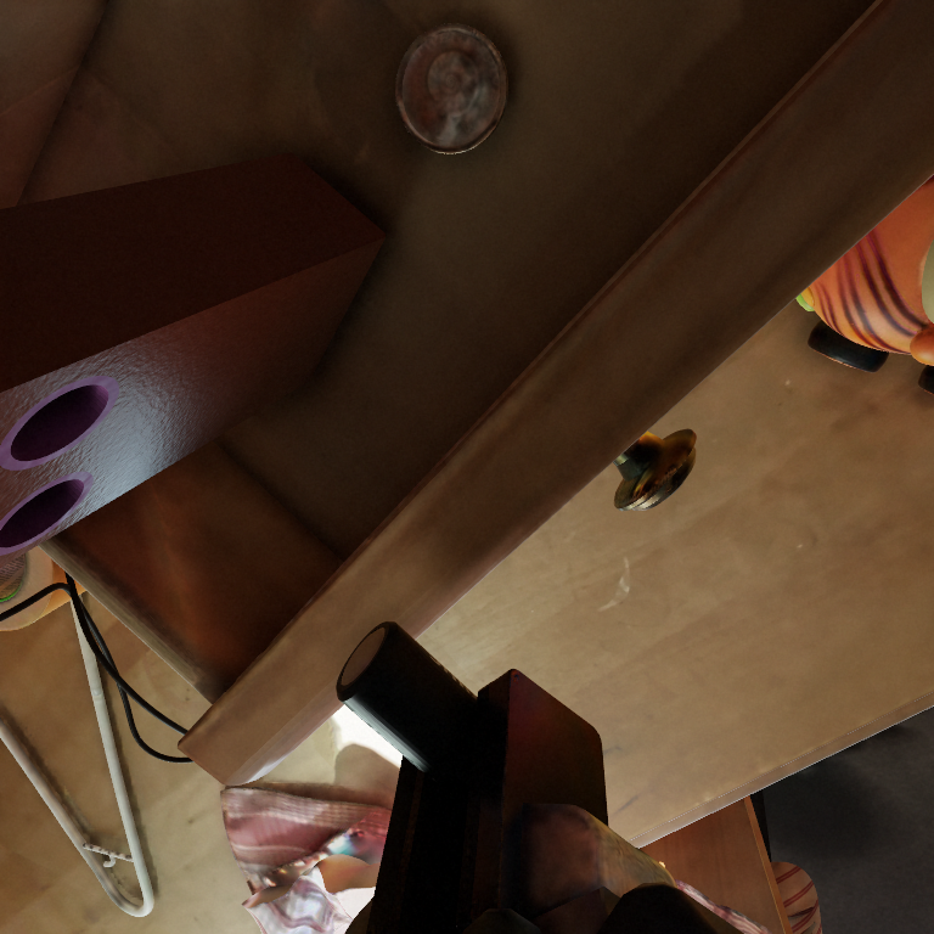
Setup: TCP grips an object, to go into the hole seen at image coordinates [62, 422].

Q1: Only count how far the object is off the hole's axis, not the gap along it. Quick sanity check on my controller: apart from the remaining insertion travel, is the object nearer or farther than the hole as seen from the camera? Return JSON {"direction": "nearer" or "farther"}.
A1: {"direction": "farther"}
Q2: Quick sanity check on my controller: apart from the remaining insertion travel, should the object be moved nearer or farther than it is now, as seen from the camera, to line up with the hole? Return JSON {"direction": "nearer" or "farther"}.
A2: {"direction": "nearer"}
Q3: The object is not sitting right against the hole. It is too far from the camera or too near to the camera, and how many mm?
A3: Too far from the camera, by 7.4 mm.
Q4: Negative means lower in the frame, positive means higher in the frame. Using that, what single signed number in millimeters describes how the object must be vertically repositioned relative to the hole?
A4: -3.9 mm
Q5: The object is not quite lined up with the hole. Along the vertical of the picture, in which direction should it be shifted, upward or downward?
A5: Downward
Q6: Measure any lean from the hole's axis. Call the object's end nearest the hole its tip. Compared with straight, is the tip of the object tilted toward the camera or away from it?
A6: The tip is tilted 15° toward the camera.
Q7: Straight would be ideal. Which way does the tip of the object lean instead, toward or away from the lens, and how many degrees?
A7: Toward the lens, 15°
